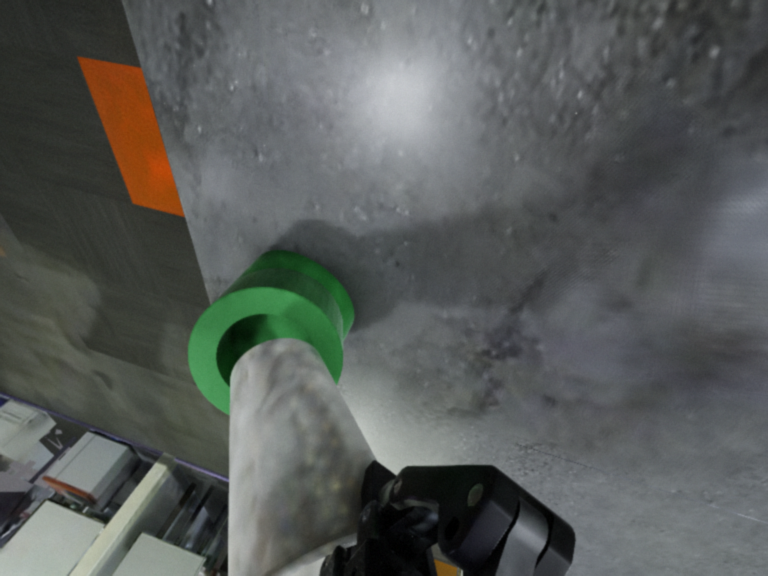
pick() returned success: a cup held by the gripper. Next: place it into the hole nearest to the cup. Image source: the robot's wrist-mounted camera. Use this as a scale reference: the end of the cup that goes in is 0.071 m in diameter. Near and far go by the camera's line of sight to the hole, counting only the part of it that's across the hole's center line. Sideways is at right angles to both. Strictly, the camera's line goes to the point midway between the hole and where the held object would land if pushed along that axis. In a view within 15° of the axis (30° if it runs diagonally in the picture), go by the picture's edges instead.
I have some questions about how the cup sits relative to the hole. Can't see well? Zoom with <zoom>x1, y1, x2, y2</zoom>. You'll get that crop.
<zoom>0, 166, 410, 576</zoom>
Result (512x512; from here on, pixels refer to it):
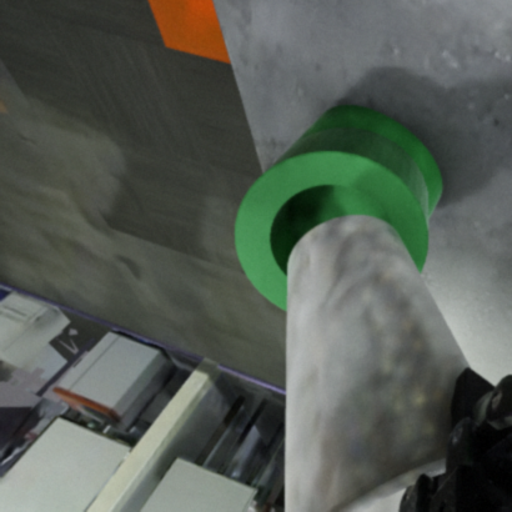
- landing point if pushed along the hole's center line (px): [351, 243]
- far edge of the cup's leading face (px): [328, 297]
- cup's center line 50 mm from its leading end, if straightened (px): [329, 307]
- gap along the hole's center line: 17.8 mm
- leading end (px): [346, 257]
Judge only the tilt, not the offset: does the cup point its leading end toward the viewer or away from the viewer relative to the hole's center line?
toward
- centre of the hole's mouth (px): [333, 241]
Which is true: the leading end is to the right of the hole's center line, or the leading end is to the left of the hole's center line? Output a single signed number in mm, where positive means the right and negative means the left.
10.6
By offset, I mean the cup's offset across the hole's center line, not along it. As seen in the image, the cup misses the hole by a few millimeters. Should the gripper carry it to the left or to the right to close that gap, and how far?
To the left, 10.6 mm
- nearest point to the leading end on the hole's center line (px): [327, 256]
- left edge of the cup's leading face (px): [289, 254]
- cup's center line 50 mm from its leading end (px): [363, 324]
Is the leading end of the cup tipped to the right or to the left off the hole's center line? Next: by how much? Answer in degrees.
left, 22 degrees
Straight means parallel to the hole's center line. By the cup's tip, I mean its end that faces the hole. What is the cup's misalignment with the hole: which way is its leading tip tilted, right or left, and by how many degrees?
Left, 22 degrees
